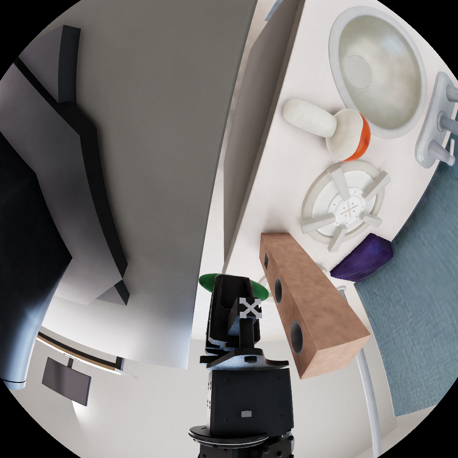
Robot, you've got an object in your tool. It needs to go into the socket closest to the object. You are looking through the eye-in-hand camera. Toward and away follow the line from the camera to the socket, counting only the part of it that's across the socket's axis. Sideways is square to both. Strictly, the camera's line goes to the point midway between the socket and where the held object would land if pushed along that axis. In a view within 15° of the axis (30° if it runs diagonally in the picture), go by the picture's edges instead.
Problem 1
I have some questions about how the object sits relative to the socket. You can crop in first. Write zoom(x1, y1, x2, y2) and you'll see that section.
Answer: zoom(170, 210, 310, 350)
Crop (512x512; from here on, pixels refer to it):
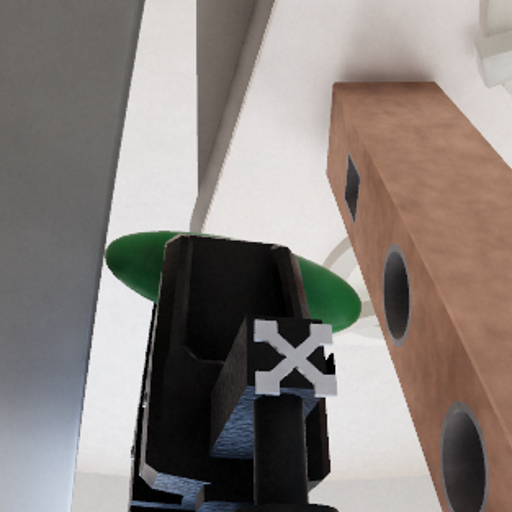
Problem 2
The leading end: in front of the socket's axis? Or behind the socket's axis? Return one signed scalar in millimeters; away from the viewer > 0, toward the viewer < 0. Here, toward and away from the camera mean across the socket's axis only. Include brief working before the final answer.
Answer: Leading end at (361, 311), socket at (395, 295)
Gap along the axis ≈ 11.5 mm
Pushed straight in, it lands at (410, 308)
Its miss has a component of 14.1 px toward the viewer
Scale that way ≈ 1.23 px/mm
Offset = 14.1 / 1.23 = 11.5 mm
Answer: -11.5
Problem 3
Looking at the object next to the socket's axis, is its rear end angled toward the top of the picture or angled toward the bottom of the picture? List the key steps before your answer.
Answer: Leading end at (361, 311)
50 mm back along its center line: (140, 260)
If it were straight, that would be at (133, 317)
The difference has a component of 56.9 px toward the top of the picture
At about 4.56 px/mm, that's 56.9 / 4.56 = 12.5 mm
Its rear end leans asin(12.5 / 50) = 14° that way, so its leading end points toward the bottom of the picture
Answer: up
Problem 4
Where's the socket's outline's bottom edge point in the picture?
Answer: (397, 340)
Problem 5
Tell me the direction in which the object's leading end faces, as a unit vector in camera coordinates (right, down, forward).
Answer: [0.97, 0.25, 0.00]
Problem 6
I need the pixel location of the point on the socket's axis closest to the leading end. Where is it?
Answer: (349, 298)
